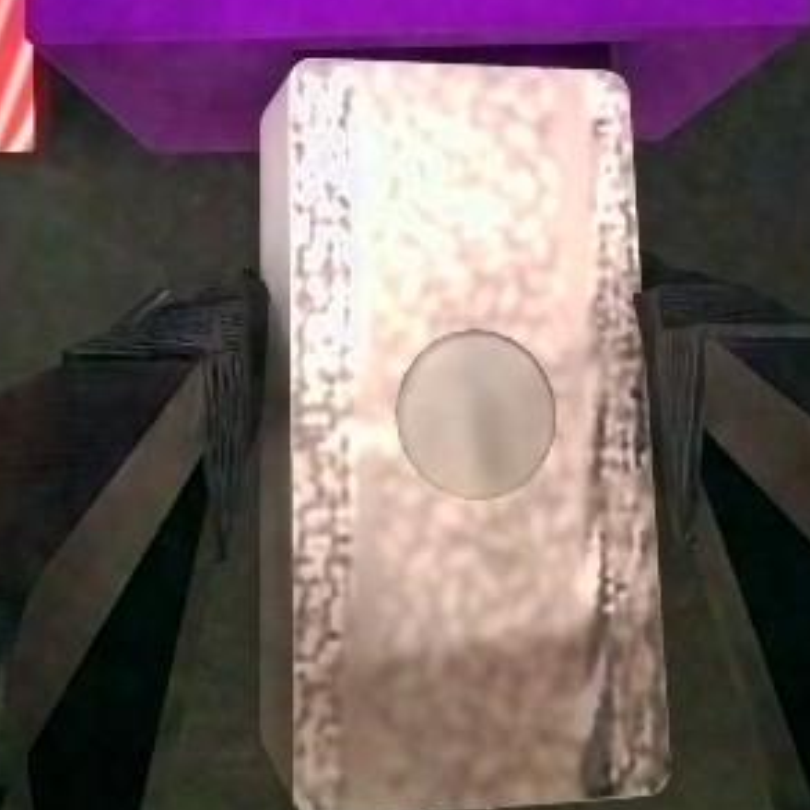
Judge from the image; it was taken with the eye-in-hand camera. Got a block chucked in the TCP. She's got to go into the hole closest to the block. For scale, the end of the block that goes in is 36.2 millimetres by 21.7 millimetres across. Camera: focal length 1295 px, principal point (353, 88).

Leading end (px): (435, 87)
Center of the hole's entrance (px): (464, 68)
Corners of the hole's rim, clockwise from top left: (291, 50), (650, 40), (612, 84), (304, 93)
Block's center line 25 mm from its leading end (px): (440, 315)
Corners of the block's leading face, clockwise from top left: (291, 56), (626, 70), (554, 112), (262, 102)
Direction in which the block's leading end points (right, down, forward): [-0.01, -0.97, 0.22]
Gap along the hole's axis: 2.1 mm
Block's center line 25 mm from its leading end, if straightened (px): (444, 316)
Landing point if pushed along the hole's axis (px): (435, 69)

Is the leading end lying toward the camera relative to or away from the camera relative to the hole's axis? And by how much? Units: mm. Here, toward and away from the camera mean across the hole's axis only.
Toward, 0.5 mm

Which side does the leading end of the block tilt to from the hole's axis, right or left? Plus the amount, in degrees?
Right, 0.7°

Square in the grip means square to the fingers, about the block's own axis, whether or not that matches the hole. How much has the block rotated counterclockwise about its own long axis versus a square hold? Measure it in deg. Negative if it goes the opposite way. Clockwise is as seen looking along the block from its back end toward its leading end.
-12.5

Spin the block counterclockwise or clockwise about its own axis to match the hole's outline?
Counterclockwise

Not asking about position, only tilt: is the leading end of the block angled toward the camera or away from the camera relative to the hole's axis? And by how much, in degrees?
Away, 1.4°

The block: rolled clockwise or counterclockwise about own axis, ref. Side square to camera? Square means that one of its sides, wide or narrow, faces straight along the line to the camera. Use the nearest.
Clockwise

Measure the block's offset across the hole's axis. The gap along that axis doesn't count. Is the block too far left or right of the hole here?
left

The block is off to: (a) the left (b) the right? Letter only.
a
